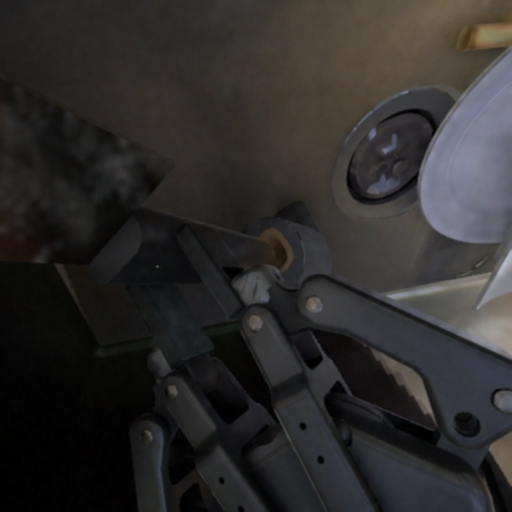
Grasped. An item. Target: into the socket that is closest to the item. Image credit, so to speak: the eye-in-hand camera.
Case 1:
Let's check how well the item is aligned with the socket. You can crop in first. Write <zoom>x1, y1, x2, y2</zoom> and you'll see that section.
<zoom>180, 210, 300, 330</zoom>
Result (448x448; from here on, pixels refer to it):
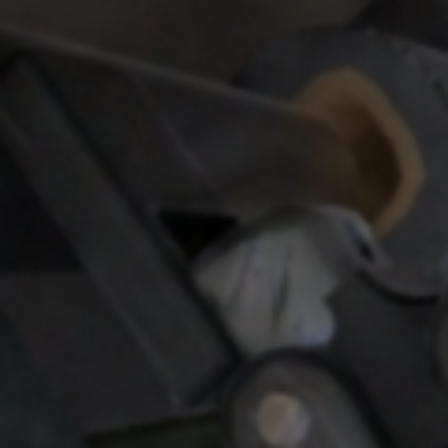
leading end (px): (285, 189)
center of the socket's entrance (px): (319, 182)
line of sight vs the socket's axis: 32 degrees
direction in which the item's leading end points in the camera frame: [0.41, 0.06, 0.91]
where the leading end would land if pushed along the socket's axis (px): (297, 190)
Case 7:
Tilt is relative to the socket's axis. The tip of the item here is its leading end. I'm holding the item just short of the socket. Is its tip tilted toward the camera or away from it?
Away from the camera.
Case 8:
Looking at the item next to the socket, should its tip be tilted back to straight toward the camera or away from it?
Its tip should be tilted back toward the camera.
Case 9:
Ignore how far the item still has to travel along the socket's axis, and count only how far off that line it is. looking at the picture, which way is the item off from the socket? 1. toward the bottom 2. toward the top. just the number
1
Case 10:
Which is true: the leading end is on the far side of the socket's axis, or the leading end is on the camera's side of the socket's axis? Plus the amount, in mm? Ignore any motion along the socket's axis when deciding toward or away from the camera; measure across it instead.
4 mm to the far side
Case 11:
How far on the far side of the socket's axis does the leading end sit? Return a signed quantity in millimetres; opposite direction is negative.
+4
